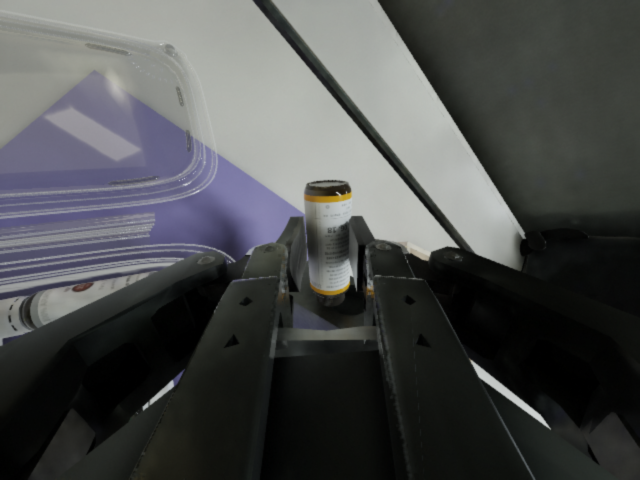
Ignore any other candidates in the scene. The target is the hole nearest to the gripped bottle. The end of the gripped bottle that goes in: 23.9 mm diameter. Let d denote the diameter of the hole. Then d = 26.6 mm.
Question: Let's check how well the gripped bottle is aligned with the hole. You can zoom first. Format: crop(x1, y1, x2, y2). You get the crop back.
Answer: crop(220, 160, 430, 370)
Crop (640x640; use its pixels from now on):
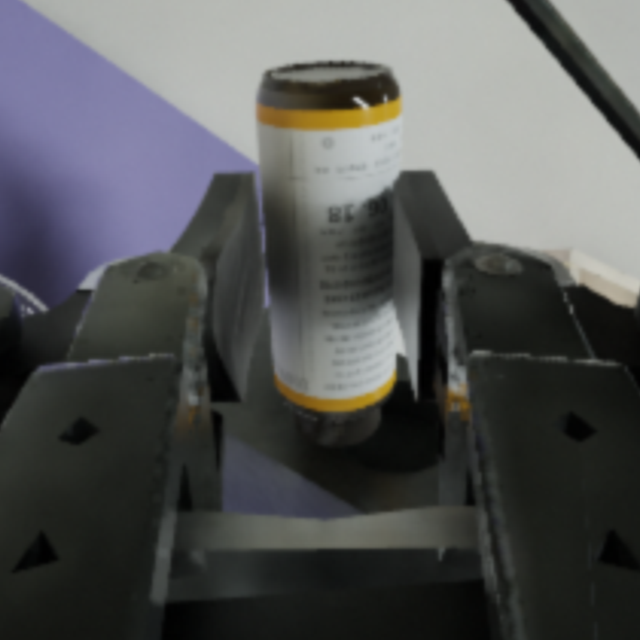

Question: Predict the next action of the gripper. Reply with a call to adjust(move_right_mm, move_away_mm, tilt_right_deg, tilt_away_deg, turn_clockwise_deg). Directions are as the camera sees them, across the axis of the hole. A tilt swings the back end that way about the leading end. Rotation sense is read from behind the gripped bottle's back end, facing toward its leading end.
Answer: adjust(11.9, 1.5, 0, -5, 0)
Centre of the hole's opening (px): (392, 422)
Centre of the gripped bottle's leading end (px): (335, 415)
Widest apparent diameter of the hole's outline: 128 px
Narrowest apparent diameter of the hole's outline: 94 px
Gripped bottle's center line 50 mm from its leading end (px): (330, 187)
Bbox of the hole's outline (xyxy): [330, 380, 457, 473]
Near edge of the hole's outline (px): (395, 474)
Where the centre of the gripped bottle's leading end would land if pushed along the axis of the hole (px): (336, 426)
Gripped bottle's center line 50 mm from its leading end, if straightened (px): (329, 197)
